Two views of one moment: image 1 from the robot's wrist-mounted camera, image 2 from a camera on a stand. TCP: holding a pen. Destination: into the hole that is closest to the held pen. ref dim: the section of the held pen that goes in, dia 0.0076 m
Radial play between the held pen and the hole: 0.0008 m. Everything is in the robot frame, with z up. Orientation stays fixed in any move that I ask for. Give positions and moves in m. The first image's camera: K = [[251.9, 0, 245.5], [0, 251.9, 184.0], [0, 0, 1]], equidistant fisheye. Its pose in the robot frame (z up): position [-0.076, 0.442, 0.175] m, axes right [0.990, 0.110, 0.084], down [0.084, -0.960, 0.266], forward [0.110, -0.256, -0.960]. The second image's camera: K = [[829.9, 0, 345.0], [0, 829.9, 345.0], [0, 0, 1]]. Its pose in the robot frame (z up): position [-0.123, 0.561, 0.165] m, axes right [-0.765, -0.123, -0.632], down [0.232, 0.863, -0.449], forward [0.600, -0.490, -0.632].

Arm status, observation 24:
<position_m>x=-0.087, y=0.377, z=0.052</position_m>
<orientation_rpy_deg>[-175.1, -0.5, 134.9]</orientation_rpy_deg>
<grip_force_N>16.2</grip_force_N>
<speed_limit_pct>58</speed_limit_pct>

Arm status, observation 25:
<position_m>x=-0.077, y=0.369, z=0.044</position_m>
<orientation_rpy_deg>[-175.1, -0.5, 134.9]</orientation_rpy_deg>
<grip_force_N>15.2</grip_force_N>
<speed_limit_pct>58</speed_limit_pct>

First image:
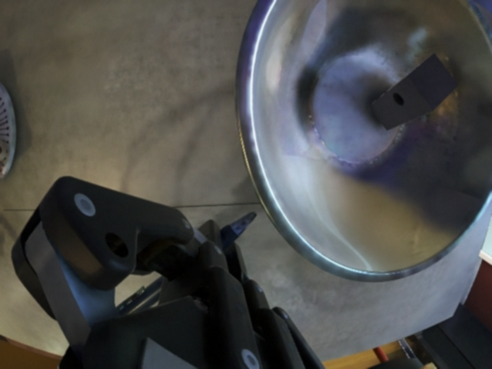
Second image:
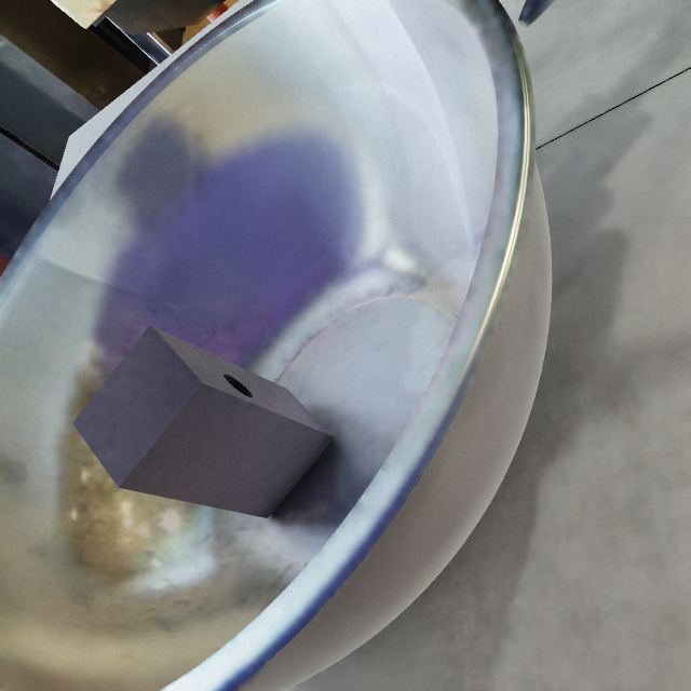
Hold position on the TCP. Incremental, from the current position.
x=0.000, y=0.000, z=0.000
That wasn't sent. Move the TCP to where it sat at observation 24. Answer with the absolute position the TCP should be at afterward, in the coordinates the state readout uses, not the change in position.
x=-0.087, y=0.377, z=0.052
